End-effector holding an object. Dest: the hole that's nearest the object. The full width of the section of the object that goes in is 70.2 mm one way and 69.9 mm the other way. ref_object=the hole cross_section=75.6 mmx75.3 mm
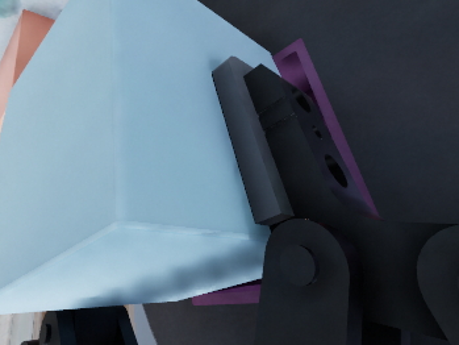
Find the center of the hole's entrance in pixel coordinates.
(244, 178)

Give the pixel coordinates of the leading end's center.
(224, 174)

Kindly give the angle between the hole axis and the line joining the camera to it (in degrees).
40

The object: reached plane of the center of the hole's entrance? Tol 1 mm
No

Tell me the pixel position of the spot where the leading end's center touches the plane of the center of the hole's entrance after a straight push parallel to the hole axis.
(245, 177)

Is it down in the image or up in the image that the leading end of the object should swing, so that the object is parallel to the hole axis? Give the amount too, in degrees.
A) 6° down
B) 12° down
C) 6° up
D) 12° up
C

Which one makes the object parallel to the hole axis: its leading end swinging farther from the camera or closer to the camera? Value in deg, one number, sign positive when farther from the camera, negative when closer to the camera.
-2

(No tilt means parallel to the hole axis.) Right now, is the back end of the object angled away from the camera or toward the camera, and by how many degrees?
Toward the camera, 2 degrees

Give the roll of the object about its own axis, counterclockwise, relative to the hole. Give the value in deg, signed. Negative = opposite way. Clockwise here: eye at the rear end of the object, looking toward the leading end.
7

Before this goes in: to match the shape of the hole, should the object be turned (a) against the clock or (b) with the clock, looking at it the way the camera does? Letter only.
b

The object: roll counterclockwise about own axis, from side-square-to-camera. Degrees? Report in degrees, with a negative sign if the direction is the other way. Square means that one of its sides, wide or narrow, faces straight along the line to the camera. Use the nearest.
36
